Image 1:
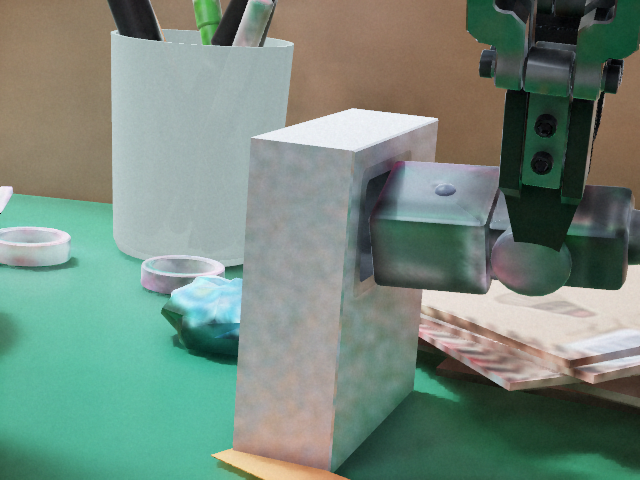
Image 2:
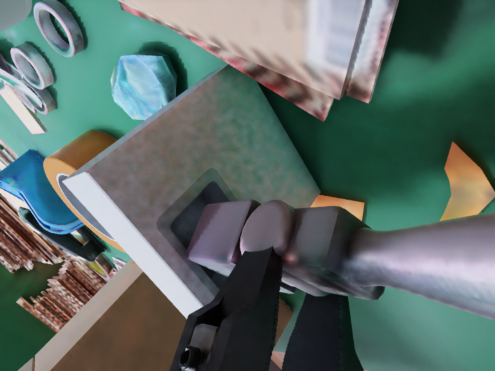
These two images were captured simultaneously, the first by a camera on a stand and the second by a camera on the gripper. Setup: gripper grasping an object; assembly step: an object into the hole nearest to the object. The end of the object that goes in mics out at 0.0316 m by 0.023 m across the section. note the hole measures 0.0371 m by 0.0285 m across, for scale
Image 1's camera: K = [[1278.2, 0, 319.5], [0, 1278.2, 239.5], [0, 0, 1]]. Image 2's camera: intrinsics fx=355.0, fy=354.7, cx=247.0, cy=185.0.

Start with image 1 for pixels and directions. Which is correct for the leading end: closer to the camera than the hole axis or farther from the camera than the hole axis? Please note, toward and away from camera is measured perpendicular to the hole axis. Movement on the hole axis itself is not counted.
Closer

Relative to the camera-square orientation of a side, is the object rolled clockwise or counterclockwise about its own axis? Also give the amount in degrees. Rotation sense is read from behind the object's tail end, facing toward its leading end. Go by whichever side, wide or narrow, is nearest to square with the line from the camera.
Counterclockwise, 34°

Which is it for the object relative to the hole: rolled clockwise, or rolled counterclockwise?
Counterclockwise

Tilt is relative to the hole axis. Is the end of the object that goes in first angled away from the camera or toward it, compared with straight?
toward

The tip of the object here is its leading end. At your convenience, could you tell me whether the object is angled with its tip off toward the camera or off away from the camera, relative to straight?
Toward

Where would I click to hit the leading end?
(383, 221)

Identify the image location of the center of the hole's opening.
(383, 221)

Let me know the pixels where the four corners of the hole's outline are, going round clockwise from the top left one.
(367, 180), (407, 162), (398, 256), (358, 284)

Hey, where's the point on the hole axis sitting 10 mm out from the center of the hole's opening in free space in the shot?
(417, 225)

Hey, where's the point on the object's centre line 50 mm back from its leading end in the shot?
(565, 235)

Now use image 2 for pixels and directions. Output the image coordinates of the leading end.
(224, 244)

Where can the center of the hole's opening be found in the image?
(217, 235)

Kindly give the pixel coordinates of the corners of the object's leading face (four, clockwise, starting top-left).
(204, 203), (260, 234), (243, 284), (182, 256)

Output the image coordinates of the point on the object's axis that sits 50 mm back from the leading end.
(316, 250)

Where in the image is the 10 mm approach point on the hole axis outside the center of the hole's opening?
(233, 235)

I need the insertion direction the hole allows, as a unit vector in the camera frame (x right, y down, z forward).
[-0.65, 0.10, 0.75]

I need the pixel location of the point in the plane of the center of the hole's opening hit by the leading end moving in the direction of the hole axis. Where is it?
(222, 244)

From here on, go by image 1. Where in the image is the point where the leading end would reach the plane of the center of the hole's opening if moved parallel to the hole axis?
(379, 220)
